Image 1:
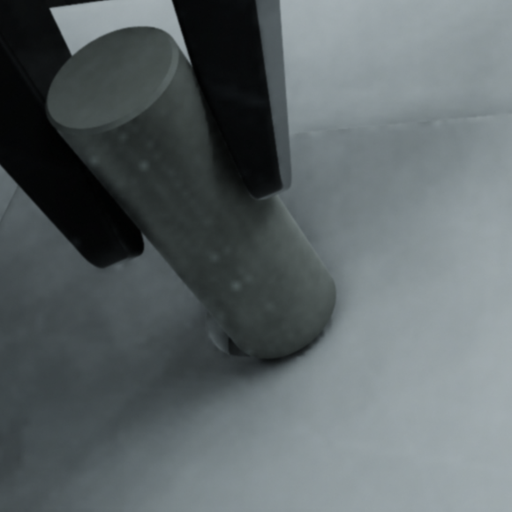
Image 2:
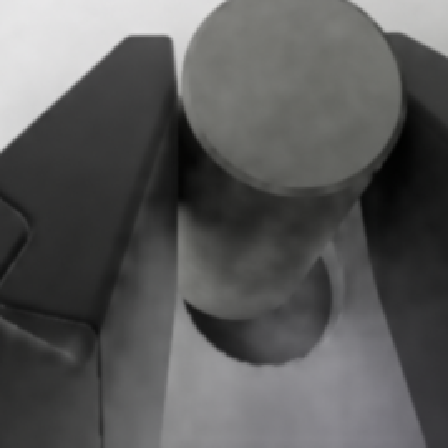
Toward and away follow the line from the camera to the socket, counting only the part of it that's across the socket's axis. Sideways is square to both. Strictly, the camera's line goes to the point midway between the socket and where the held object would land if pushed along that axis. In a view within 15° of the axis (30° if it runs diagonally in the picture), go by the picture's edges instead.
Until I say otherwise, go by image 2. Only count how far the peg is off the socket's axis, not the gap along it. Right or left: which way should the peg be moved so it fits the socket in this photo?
right

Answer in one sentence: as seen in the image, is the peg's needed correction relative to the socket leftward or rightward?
Its needed correction is rightward.

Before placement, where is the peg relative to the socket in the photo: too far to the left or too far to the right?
It's too far to the left.

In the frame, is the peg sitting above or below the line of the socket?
Above

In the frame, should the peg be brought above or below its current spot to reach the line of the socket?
Below
